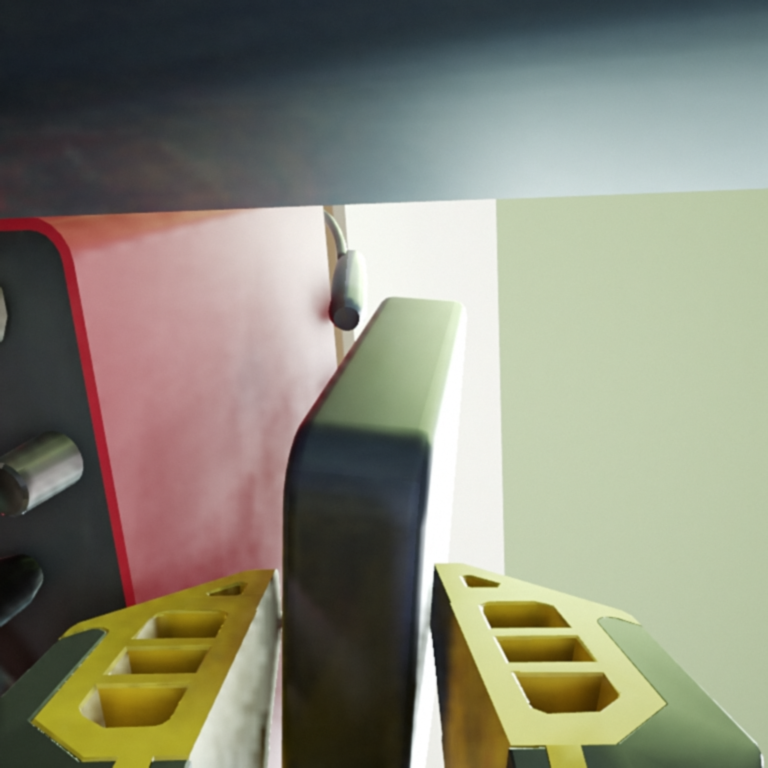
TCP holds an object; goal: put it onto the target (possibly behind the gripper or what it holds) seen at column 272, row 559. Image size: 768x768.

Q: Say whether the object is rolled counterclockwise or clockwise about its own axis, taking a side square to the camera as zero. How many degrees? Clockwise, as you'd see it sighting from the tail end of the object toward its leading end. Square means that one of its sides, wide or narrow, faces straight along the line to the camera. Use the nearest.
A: Counterclockwise, 32 degrees
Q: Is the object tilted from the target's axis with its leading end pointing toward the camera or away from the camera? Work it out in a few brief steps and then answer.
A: Leading end at (340, 573)
10 mm back along its center line: (386, 579)
If it were straight, that would be at (384, 578)
The difference has a component of 2.8 px away from the camera
At about 1.39 px/mm, that's 2.8 / 1.39 = 2.0 mm
Its tail end leans asin(2.0 / 10) = 12° that way, so its leading end points toward the camera
Final answer: Toward
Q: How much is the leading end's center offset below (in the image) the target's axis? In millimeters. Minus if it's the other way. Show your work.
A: Leading end at (340, 573), target at (272, 559)
Gap along the axis ≈ 19.2 mm
Pushed straight on, it lands at (260, 564)
Its miss has a component of 6.5 px down in the image
Scale that way ≈ 4.54 px/mm
Offset = 6.5 / 4.54 = 1.4 mm
Final answer: +1.4
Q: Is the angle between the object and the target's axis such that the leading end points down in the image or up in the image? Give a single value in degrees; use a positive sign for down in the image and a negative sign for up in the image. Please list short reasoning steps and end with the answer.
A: Leading end at (340, 573)
10 mm back along its center line: (386, 579)
If it were straight, that would be at (384, 578)
The difference has a component of 0.4 px down in the image
At about 4.83 px/mm, that's 0.4 / 4.83 = 0.1 mm
Its tail end leans asin(0.1 / 10) = 1° that way, so its leading end points up in the image
Final answer: -1
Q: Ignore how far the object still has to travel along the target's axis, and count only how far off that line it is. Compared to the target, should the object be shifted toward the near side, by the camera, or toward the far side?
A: Toward the far side, 5.7 mm.
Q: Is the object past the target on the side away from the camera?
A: No
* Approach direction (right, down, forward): [-0.95, -0.03, 0.31]
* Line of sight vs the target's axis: 65 degrees
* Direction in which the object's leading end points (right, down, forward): [-0.99, -0.09, 0.12]
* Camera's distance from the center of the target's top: 19.6 cm
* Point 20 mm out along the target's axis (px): (353, 568)
